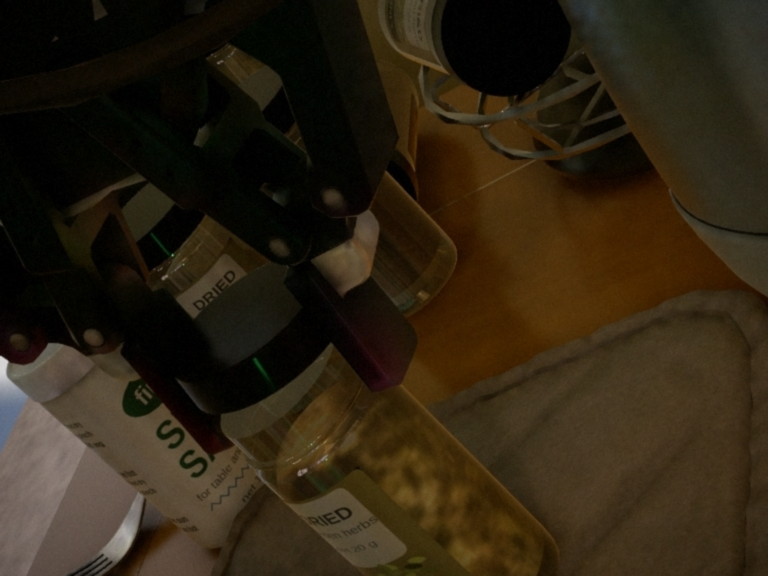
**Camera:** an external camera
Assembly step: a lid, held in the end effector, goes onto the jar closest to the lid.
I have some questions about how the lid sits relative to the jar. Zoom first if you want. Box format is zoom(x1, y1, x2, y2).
zoom(180, 270, 420, 510)
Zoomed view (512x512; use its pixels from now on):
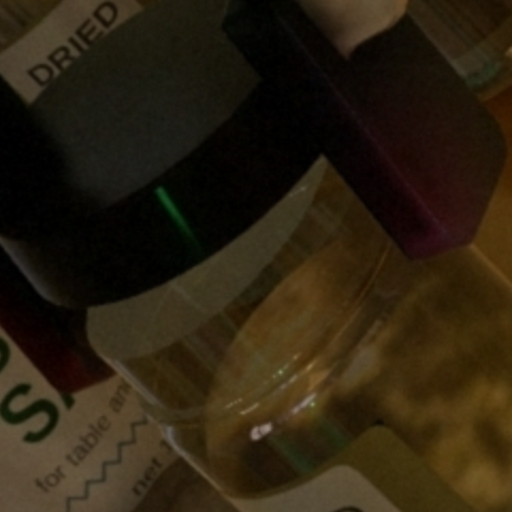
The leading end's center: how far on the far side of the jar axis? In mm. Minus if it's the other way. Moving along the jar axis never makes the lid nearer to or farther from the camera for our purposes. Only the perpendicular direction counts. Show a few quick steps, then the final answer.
Leading end at x=193, y=168, jar at x=206, y=231
Gap along the axis ≈ 5.5 mm
Pushed straight on, it lands at x=226, y=200
Its miss has a component of 6.8 px farther from the camera
Scale that way ≈ 3.63 px/mm
Offset = 6.8 / 3.63 = 1.9 mm
Answer: 1.9
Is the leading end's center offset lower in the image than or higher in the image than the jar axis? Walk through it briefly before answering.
Leading end at x=193, y=168, jar at x=206, y=231
Gap along the axis ≈ 5.5 mm
Pushed straight on, it lands at x=226, y=200
Its miss has a component of 37.2 px up in the image
Scale that way ≈ 9.09 px/mm
Offset = 37.2 / 9.09 = 4.1 mm
Answer: Higher
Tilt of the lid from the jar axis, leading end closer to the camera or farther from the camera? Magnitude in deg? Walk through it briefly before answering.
Leading end at x=193, y=168
10 mm back along its center line: x=141, y=102
If it were straight, that would be at x=132, y=109
The difference has a component of 0.8 px closer to the camera
At about 3.38 px/mm, that's 0.8 / 3.38 = 0.2 mm
Its tail end leans asin(0.2 / 10) = 1° that way, so its leading end points farther from the camera
Answer: Farther, 1°
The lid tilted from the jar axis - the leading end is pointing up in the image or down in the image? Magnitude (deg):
Down, 7°
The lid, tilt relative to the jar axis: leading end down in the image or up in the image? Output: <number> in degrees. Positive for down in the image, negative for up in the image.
7
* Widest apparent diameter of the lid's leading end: 394 px
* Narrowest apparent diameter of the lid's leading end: 159 px
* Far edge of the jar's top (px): x=161, y=187
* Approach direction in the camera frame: [0.64, 0.65, 0.41]
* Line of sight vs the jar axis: 66°
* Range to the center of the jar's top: 41.0 cm
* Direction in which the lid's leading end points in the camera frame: [0.54, 0.73, 0.42]
